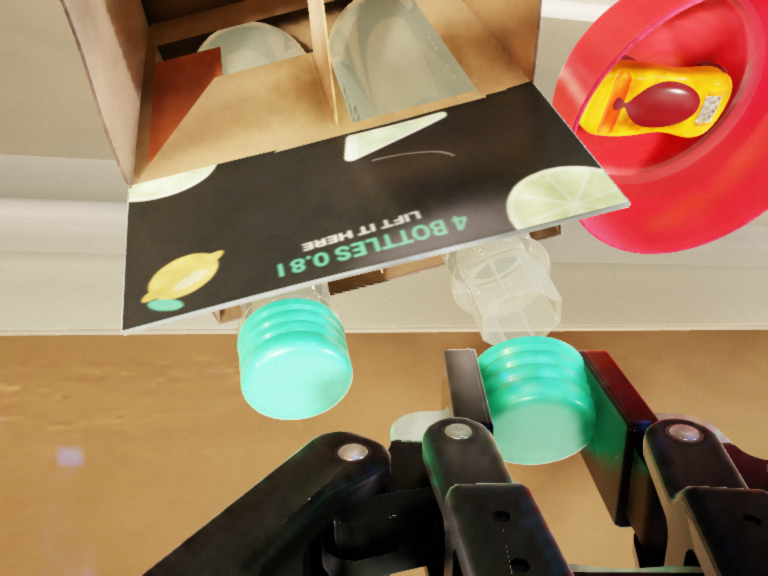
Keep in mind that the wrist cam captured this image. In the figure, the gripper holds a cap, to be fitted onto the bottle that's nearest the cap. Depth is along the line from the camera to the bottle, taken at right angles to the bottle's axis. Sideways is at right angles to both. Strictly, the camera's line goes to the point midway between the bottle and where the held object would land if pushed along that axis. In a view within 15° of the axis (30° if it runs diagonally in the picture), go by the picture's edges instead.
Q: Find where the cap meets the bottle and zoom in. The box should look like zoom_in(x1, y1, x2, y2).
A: zoom_in(380, 280, 600, 500)
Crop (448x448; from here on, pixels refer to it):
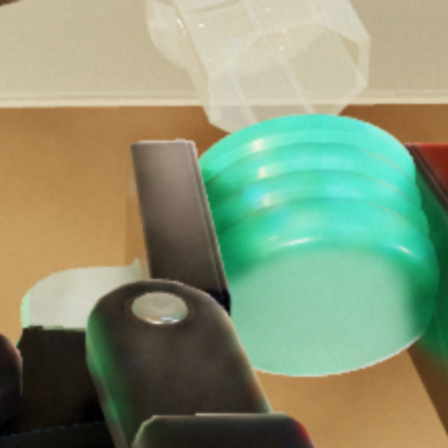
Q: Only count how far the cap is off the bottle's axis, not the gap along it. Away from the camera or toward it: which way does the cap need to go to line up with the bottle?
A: toward
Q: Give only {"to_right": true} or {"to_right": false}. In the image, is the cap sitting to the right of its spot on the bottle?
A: {"to_right": false}
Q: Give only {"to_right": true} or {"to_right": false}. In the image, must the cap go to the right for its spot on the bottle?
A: {"to_right": true}
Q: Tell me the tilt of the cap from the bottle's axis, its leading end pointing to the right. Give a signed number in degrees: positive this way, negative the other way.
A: 12.0
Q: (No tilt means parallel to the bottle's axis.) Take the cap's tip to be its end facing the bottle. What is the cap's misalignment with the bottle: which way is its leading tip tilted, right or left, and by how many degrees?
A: Right, 12.0 degrees
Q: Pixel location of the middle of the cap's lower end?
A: (297, 187)
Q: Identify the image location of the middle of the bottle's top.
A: (289, 81)
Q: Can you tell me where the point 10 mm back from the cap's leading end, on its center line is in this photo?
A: (310, 260)
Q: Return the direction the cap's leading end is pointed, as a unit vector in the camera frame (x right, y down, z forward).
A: [0.01, -0.70, 0.72]
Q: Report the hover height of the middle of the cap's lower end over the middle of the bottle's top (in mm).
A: 12 mm
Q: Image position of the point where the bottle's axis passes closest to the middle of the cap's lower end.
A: (327, 156)
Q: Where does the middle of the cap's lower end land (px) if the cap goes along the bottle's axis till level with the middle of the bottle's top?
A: (262, 111)
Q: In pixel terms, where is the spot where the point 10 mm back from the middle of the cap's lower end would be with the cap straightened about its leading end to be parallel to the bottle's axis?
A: (330, 255)
